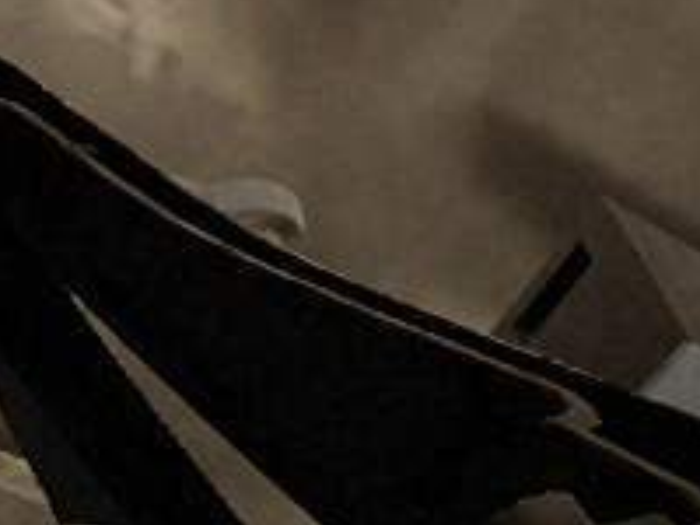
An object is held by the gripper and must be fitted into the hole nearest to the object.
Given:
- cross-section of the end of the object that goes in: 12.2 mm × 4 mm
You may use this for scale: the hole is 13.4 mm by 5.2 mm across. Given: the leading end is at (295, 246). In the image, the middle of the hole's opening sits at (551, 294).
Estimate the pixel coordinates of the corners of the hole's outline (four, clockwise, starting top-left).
(580, 238), (592, 261), (520, 350), (512, 325)

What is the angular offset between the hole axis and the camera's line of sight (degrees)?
60

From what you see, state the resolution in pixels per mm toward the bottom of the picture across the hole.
8.8

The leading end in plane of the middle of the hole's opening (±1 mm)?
no

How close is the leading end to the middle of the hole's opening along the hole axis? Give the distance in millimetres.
29.8 mm

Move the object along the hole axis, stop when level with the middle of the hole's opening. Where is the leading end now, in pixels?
(514, 355)

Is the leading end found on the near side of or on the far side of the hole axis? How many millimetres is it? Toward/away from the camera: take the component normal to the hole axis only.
1.0 mm to the far side

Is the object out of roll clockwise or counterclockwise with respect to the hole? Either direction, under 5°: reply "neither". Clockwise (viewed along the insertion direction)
clockwise

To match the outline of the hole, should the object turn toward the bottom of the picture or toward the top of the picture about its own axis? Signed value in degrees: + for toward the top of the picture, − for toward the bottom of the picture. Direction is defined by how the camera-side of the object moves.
+15

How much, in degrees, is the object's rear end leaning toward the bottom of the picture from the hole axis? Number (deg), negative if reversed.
+10

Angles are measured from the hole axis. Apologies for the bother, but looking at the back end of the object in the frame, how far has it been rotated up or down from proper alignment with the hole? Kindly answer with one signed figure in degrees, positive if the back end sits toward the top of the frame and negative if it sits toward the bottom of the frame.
-10°

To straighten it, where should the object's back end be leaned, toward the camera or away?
It should be leaned away from the camera.

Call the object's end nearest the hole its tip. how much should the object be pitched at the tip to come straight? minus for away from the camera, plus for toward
+14°
